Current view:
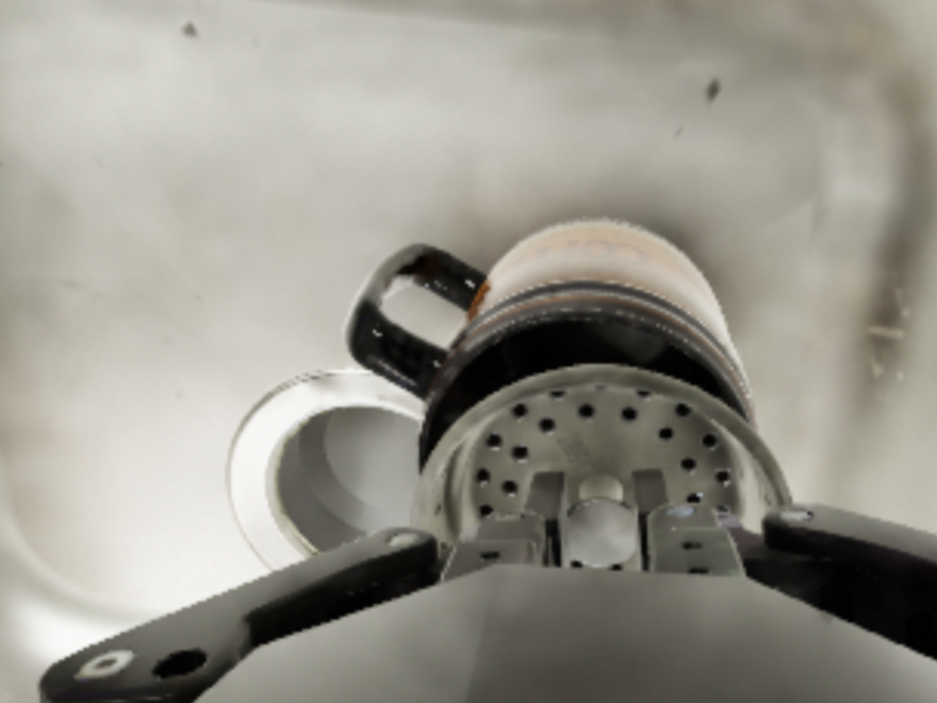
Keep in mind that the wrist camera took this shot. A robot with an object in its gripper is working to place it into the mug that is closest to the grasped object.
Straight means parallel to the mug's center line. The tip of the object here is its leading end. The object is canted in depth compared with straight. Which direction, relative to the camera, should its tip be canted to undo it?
Away from the camera
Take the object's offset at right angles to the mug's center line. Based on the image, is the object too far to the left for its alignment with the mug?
No
